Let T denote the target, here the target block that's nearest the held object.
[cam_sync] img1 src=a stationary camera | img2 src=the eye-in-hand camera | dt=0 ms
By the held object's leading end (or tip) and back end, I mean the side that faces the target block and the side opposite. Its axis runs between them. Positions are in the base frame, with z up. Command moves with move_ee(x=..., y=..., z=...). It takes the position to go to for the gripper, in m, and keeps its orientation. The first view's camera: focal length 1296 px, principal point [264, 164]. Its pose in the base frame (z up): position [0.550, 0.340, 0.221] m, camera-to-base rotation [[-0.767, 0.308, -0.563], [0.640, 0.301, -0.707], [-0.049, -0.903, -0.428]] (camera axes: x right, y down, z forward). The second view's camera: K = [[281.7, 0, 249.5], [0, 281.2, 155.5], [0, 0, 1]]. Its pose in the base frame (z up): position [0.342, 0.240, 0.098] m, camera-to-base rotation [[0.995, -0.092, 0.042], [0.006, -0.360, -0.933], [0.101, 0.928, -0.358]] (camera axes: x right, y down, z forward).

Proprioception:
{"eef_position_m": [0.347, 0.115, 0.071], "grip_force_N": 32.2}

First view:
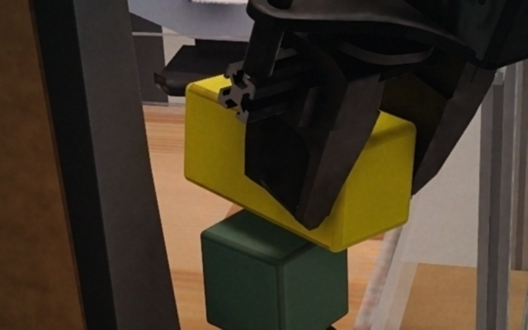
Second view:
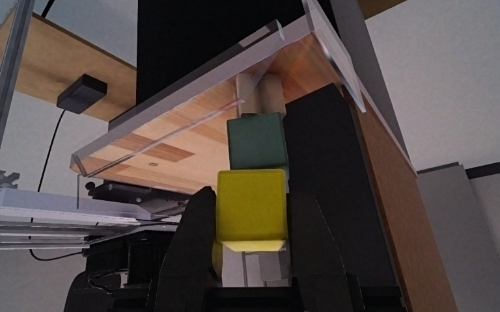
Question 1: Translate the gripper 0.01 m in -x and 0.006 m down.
move_ee(x=0.337, y=0.115, z=0.065)
